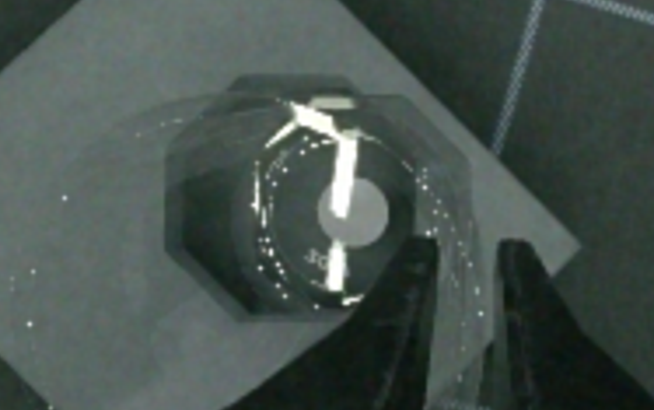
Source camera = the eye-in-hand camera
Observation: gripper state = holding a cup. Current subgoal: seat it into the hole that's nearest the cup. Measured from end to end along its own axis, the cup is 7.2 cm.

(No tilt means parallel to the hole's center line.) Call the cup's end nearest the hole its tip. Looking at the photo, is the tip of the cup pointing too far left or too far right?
It's pointing too far right.
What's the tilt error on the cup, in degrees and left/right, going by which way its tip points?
11° right
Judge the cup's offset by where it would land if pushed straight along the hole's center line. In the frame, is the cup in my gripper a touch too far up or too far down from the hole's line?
down
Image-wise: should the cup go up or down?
Up
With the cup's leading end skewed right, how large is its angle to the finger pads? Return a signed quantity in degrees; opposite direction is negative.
5
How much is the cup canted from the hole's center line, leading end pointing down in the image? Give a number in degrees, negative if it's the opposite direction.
-15
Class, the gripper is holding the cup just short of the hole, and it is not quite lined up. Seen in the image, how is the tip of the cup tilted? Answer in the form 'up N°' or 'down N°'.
up 15°
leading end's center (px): [361, 204]
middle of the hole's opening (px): [292, 197]
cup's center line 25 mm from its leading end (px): [330, 238]
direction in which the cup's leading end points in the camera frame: [0.07, -0.16, 0.98]
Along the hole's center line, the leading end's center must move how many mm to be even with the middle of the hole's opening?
Unclear from nearly end-on: probably 0 to 18 mm. A look from the side would help.
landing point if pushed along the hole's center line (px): [362, 205]
